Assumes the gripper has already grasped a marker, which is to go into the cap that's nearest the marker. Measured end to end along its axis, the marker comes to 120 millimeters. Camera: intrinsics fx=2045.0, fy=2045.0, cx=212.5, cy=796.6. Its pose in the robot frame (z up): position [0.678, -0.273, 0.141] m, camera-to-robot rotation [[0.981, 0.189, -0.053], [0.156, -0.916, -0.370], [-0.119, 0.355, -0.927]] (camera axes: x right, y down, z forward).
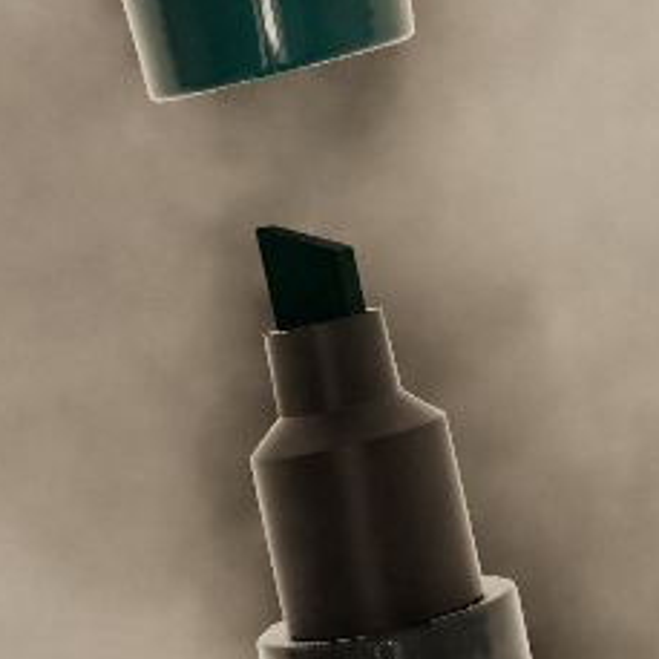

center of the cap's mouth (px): (282, 70)
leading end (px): (287, 221)
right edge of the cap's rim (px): (393, 41)
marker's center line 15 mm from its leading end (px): (341, 467)
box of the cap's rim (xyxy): [173, 42, 392, 97]
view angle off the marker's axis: 89.2°
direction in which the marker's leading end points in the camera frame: [-0.23, -0.94, -0.24]
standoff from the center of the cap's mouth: 8.2 mm
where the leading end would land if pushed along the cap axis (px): (256, 78)
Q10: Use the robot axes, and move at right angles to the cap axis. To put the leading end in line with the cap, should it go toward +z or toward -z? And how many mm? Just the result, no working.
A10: 5.5 mm -z
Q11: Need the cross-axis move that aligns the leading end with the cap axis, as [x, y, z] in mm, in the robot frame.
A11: [1.0, 0.5, -5.5]
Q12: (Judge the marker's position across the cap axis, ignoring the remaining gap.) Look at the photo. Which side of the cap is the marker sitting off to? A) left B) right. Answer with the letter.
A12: A
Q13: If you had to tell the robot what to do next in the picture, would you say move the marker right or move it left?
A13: I'd say move it right.
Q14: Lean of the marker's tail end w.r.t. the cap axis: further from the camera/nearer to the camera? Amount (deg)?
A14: 5.7° nearer
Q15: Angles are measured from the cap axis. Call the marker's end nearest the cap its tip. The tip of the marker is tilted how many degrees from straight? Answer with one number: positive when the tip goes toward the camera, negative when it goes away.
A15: -5.7°
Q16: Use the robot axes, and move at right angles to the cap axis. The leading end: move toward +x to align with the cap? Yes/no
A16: yes
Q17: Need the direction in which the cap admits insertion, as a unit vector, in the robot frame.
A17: [-0.38, 0.92, 0.02]
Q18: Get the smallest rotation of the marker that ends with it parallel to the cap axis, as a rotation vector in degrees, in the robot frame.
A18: [5, 2, 0]
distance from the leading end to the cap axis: 5.7 mm
